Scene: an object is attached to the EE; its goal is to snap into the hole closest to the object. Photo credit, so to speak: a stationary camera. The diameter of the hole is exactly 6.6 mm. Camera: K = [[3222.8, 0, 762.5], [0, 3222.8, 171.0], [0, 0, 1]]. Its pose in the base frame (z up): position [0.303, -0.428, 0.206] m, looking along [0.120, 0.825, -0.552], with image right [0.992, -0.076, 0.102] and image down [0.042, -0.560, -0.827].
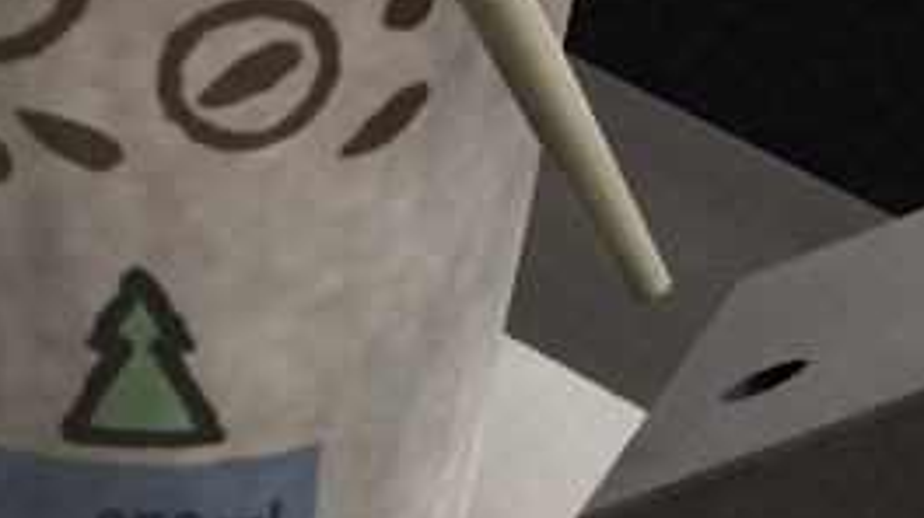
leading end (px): (655, 297)
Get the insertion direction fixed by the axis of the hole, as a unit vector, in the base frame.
[0.45, -0.42, -0.79]
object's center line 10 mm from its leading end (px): (585, 163)
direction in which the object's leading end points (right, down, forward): [0.46, 0.89, 0.03]
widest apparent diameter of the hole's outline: 98 px
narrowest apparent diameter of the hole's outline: 20 px
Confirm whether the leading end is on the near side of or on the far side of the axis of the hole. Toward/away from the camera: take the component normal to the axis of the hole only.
near side
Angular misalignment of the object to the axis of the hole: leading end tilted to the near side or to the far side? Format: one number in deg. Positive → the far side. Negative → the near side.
-7
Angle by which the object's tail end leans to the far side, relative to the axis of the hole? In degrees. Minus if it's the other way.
7
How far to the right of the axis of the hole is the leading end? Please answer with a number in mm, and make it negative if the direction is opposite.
-4.3
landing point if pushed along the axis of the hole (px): (707, 413)
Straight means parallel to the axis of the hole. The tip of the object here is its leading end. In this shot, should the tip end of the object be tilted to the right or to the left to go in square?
It should be tilted to the left.
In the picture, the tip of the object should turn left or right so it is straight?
left
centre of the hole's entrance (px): (763, 381)
